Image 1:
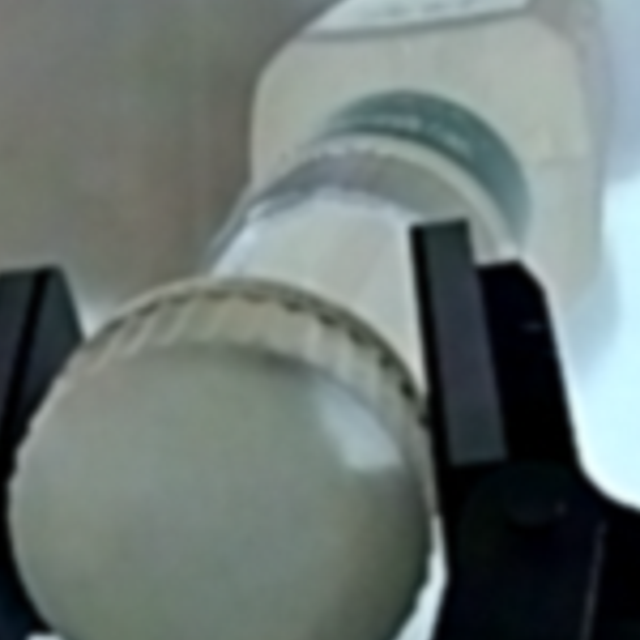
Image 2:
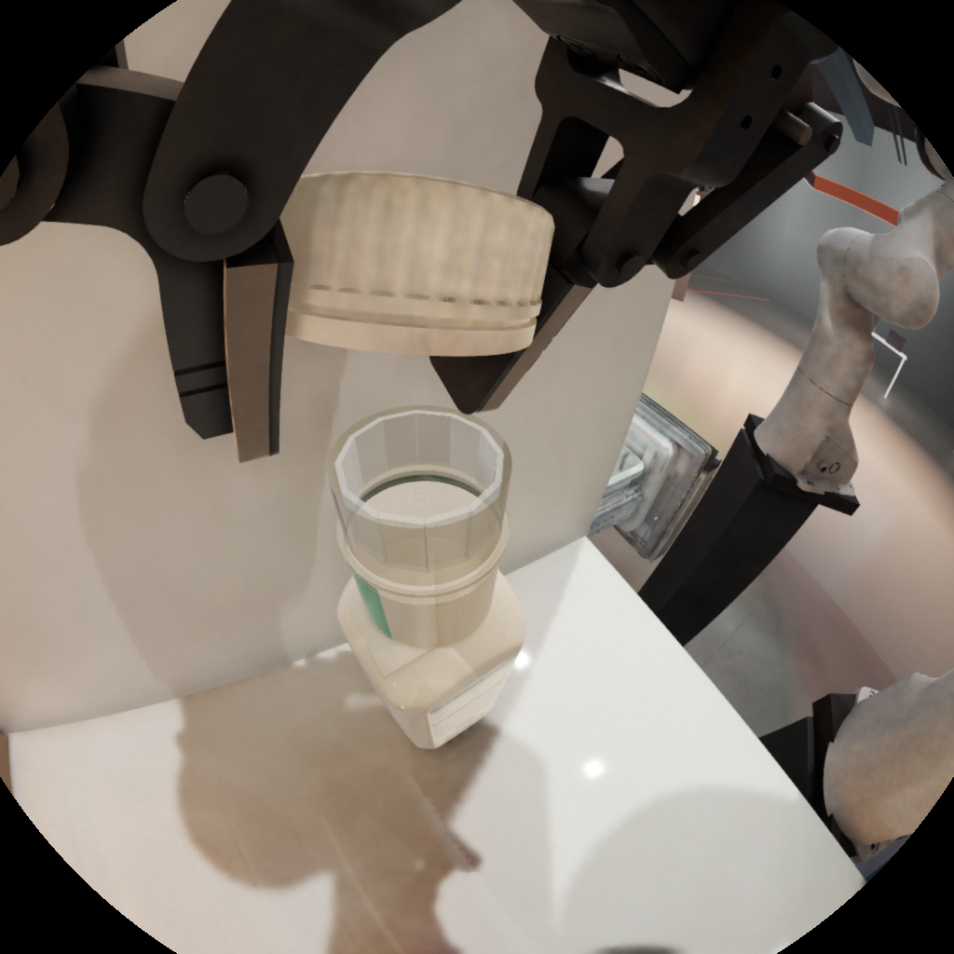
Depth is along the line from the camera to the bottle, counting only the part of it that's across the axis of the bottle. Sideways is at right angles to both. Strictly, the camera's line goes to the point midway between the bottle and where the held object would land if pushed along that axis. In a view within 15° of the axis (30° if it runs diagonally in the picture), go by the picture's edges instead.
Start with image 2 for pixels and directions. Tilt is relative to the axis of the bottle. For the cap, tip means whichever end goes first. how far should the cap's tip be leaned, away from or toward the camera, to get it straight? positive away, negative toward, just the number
+7°
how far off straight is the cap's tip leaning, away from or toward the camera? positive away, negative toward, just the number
-7°
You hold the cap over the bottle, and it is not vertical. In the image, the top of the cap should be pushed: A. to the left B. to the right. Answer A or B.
A
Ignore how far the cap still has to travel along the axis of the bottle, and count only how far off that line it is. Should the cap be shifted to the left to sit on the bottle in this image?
No
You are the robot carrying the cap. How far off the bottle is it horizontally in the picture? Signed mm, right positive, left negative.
-2.5 mm
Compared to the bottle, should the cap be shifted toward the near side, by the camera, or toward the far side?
Toward the far side, 3.2 mm.
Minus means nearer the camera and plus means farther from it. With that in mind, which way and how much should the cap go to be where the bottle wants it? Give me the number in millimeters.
+3.2 mm
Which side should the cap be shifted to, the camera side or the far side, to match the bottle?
The far side, 3.2 mm.
